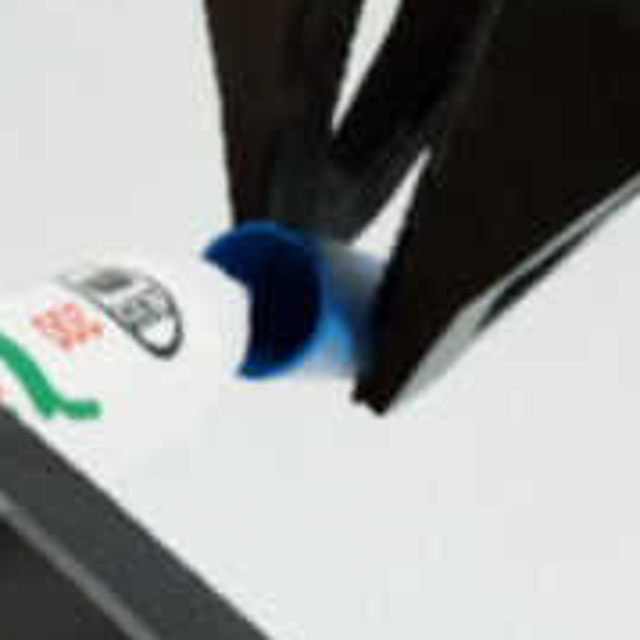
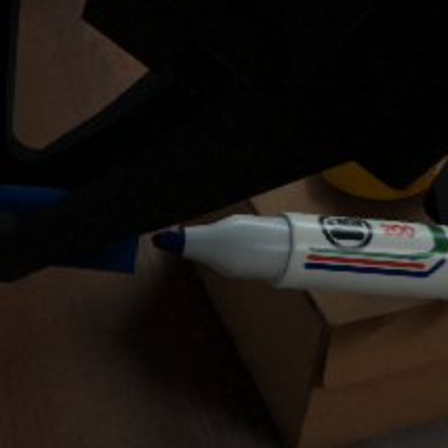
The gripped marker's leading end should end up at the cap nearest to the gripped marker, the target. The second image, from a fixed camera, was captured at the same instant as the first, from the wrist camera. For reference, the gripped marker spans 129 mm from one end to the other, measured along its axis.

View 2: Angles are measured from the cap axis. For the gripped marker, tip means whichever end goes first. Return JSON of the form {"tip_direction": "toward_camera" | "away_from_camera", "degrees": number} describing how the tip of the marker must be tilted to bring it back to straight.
{"tip_direction": "away_from_camera", "degrees": 12.6}
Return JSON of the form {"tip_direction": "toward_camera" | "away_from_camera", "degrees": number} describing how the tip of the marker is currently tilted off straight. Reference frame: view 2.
{"tip_direction": "toward_camera", "degrees": 12.6}
